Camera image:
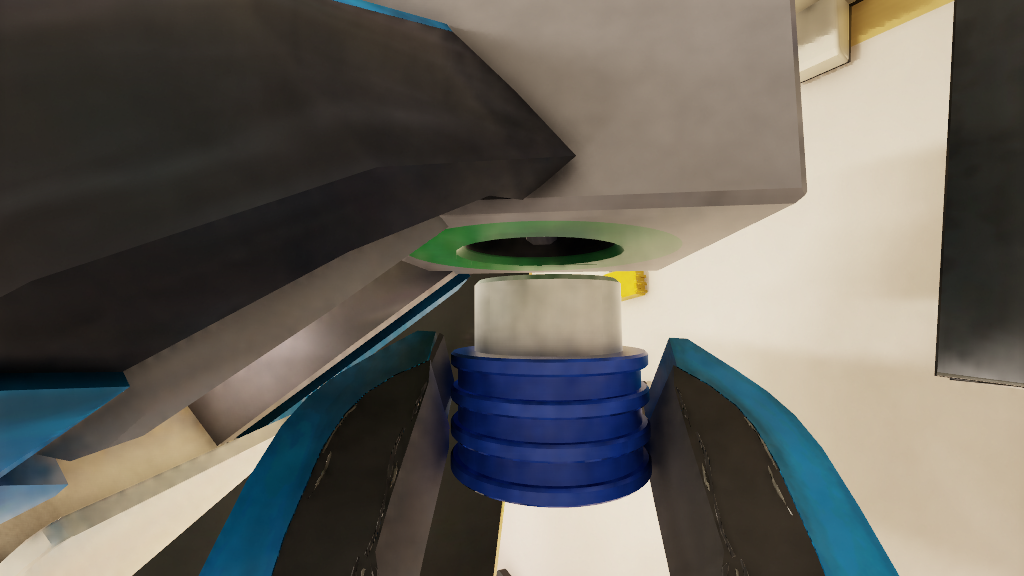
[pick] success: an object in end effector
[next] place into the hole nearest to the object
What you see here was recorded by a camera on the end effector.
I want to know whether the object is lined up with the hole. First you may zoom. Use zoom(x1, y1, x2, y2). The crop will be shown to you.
zoom(340, 130, 690, 480)
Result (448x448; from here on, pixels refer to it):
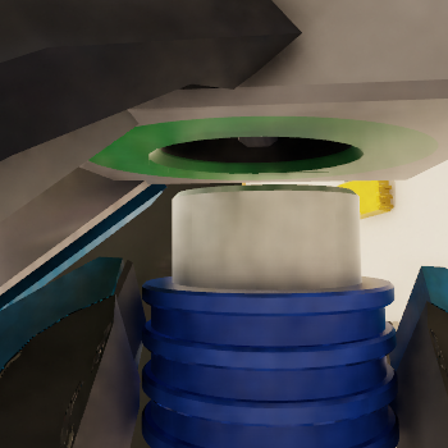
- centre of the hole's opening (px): (253, 157)
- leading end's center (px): (264, 193)
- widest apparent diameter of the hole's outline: 204 px
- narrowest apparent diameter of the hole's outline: 35 px
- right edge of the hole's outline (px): (356, 154)
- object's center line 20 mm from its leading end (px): (265, 309)
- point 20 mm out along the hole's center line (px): (255, 274)
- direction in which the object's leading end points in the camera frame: [-0.01, -1.00, 0.07]
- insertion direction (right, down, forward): [-0.01, -1.00, 0.08]
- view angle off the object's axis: 84.8 deg
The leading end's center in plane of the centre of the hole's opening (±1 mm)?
no
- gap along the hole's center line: 6 mm
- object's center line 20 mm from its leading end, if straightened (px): (266, 309)
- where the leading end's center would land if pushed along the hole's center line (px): (263, 159)
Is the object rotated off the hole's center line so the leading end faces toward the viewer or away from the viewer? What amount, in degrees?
0.3 deg toward
